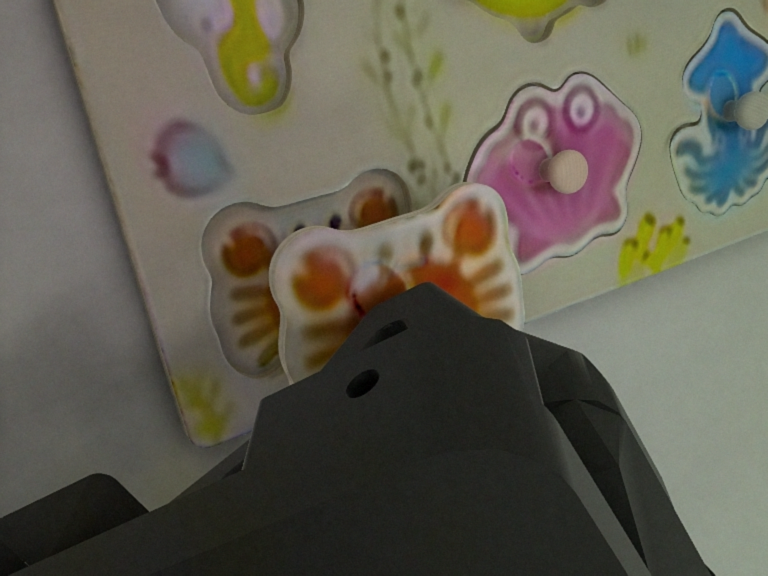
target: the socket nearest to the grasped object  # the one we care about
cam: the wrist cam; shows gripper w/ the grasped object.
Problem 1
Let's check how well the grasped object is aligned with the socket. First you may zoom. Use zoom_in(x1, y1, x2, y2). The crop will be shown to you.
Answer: zoom_in(160, 70, 630, 540)
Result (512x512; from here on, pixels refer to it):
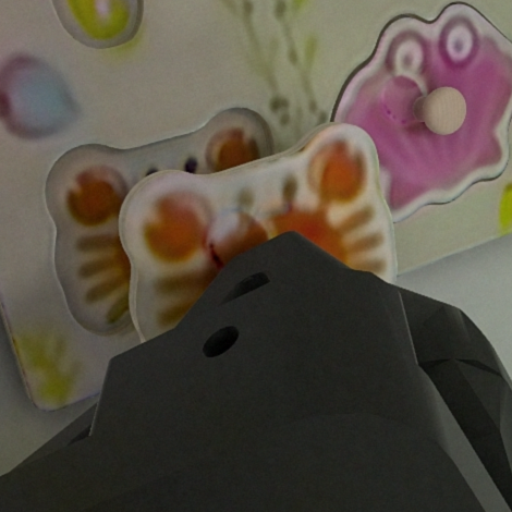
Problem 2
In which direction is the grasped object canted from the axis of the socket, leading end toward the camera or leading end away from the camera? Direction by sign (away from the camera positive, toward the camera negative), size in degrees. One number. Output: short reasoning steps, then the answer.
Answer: If it were straight, the grasped object would be seen about 33° from end-on
It's seen about 31° from end-on
Its back end leans 33 - 31 = 2° toward the camera, so its leading end points away from the camera
Answer: 2
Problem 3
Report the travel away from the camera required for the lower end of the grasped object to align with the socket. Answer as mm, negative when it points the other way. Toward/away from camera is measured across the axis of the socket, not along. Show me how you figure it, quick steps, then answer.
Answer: Leading end at [262, 250], socket at [176, 219]
Gap along the axis ≈ 32.1 mm
Pushed straight in, it lands at [194, 222]
Its miss has a component of 17.0 px away from the camera
Scale that way ≈ 3.86 px/mm
Offset = 17.0 / 3.86 = 4.4 mm
Answer: -4.4
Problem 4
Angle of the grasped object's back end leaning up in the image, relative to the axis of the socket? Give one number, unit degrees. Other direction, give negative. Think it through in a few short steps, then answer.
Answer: Leading end at [262, 250]
10 mm back along its center line: [287, 262]
If it were straight, that would be at [289, 261]
The difference has a component of 1.2 px down in the image
At about 5.28 px/mm, that's 1.2 / 5.28 = 0.2 mm
Its back end leans asin(0.2 / 10) = 1° that way, so its leading end points up in the image
Answer: -1
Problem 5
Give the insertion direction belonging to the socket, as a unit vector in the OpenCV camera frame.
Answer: [-0.48, -0.19, 0.86]
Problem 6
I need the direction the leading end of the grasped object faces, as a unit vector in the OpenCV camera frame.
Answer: [-0.45, -0.21, 0.87]
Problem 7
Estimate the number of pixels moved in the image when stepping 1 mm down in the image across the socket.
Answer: 4.3
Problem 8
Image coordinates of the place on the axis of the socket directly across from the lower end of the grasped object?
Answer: [243, 247]
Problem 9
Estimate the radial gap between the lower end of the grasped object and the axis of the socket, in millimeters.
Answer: 4.5 mm
